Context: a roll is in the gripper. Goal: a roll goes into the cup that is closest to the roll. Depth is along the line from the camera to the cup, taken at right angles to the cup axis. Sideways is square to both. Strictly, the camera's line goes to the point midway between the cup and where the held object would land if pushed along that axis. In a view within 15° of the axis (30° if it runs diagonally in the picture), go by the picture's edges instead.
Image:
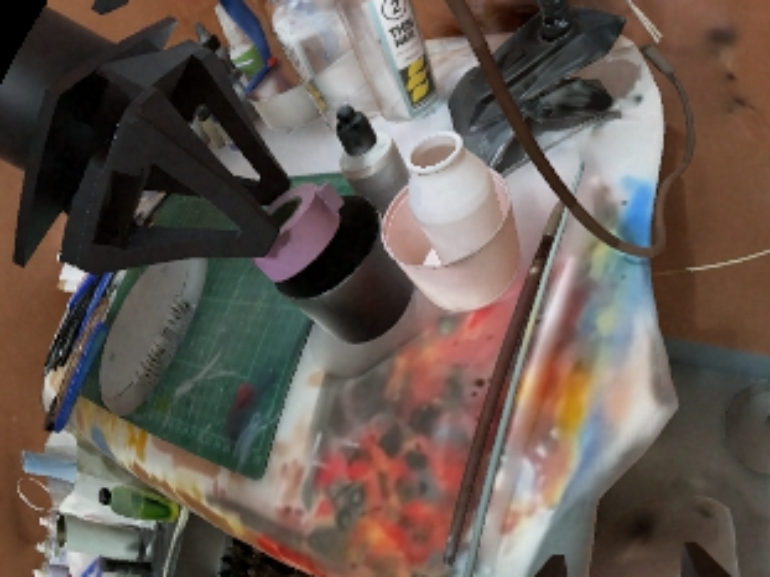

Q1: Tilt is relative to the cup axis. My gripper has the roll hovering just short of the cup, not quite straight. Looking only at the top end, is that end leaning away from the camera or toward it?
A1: Away from the camera.
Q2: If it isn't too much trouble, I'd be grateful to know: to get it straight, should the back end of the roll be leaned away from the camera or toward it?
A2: Toward
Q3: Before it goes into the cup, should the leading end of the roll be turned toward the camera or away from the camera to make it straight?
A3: away
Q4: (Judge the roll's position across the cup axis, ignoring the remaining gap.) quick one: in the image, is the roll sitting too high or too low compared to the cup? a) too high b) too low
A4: b
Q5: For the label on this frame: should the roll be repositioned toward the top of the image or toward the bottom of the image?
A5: Top
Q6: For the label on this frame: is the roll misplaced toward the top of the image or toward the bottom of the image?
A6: Bottom
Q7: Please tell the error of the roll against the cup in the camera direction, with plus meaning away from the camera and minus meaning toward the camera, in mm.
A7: -16.8 mm
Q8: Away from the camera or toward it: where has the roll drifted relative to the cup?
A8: Toward it
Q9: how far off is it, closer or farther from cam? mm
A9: closer, 16.8 mm
